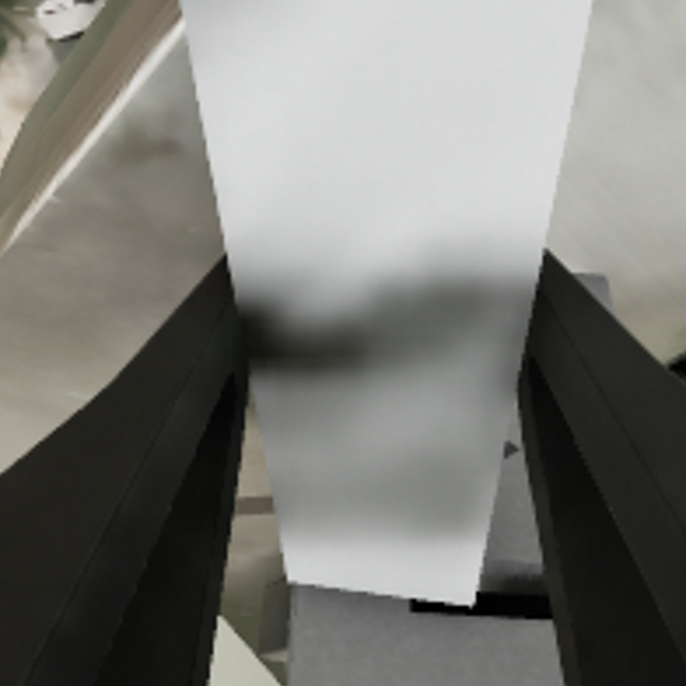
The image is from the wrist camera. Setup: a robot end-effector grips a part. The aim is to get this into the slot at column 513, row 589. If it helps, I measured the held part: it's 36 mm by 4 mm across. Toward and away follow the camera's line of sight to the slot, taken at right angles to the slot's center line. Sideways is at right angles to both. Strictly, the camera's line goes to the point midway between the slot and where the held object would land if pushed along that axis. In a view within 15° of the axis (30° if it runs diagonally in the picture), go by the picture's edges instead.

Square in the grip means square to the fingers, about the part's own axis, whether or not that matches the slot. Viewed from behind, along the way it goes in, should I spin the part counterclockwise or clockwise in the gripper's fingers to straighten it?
counterclockwise

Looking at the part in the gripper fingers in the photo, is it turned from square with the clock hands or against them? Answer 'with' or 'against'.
with

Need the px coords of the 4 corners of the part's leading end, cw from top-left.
(291, 557), (473, 581), (473, 606), (287, 581)

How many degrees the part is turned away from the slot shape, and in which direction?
5° clockwise

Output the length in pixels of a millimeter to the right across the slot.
5.9

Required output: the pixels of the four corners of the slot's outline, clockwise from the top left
(409, 554), (610, 567), (620, 624), (410, 612)

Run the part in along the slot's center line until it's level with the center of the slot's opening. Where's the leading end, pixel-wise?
(379, 584)

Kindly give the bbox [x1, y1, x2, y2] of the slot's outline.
[409, 554, 620, 624]

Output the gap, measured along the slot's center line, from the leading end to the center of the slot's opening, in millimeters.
2 mm

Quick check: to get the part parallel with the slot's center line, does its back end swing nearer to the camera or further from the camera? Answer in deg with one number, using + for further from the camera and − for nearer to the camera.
-1
